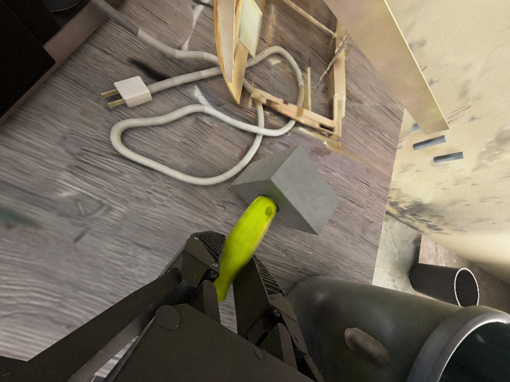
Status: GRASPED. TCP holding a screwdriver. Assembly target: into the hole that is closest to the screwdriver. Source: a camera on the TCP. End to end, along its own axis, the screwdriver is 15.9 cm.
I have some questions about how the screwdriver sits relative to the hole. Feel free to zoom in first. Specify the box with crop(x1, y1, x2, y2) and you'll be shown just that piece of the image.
crop(180, 180, 320, 320)
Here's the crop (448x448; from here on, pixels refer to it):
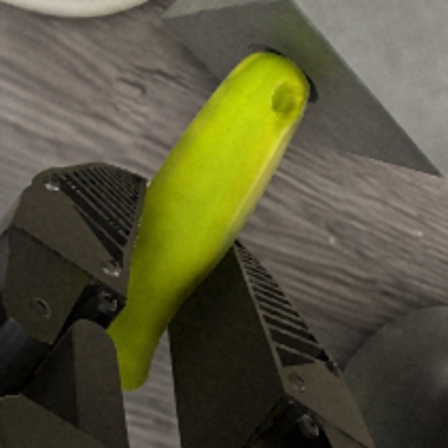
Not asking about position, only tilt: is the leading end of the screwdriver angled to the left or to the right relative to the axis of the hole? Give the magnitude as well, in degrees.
6 degrees left
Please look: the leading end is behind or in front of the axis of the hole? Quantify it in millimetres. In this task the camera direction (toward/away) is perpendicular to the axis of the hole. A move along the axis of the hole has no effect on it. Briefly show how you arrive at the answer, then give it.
Leading end at (286, 63), hole at (282, 73)
Gap along the axis ≈ 0.7 mm
Pushed straight in, it lands at (287, 61)
Its miss has a component of 12.9 px toward the viewer
Scale that way ≈ 1.15 px/mm
Offset = 12.9 / 1.15 = 11.2 mm
Final answer: 11.2 mm in front
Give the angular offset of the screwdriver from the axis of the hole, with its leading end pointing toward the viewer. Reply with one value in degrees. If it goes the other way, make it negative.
2
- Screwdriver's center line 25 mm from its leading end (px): (239, 136)
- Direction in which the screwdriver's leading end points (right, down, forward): [0.54, -0.79, 0.31]
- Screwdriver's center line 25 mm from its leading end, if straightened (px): (232, 129)
